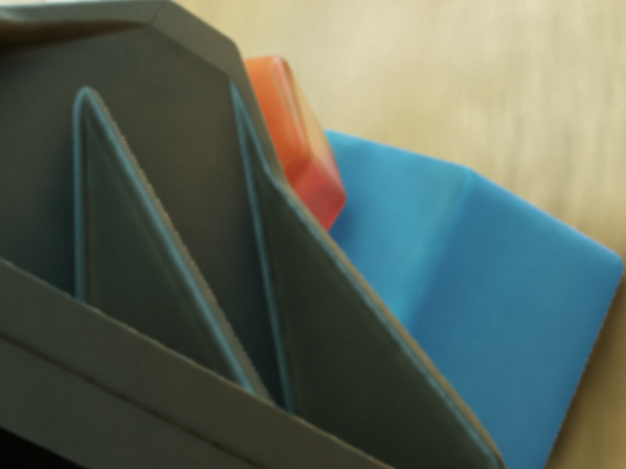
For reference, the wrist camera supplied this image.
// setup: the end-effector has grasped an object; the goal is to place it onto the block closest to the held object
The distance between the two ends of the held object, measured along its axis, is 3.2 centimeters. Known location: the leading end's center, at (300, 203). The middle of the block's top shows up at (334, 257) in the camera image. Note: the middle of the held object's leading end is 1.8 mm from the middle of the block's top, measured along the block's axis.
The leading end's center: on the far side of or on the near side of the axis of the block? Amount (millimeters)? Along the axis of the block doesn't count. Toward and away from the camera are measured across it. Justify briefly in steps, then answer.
Leading end at (300, 203), block at (334, 257)
Gap along the axis ≈ 1.8 mm
Pushed straight on, it lands at (310, 208)
Its miss has a component of 42.8 px to the far side
Scale that way ≈ 5.39 px/mm
Offset = 42.8 / 5.39 = 7.9 mm
=> 7.9 mm to the far side
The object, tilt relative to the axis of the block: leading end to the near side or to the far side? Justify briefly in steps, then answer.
Leading end at (300, 203)
10 mm back along its center line: (244, 175)
If it were straight, that would be at (242, 173)
The difference has a component of 3.2 px to the near side
At about 4.92 px/mm, that's 3.2 / 4.92 = 0.7 mm
Its back end leans asin(0.7 / 10) = 4° that way, so its leading end points to the far side
=> Far side
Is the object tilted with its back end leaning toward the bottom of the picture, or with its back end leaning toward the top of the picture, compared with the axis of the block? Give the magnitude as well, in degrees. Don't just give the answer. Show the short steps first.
Leading end at (300, 203)
10 mm back along its center line: (244, 175)
If it were straight, that would be at (242, 173)
The difference has a component of 0.7 px toward the bottom of the picture
At about 8.34 px/mm, that's 0.7 / 8.34 = 0.1 mm
Its back end leans asin(0.1 / 10) = 1° that way, so its leading end points toward the top of the picture
=> 1° down
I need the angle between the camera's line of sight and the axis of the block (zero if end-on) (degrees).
49
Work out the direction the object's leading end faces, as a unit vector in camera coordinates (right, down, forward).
[0.75, 0.43, 0.51]
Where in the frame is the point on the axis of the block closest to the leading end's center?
(324, 252)
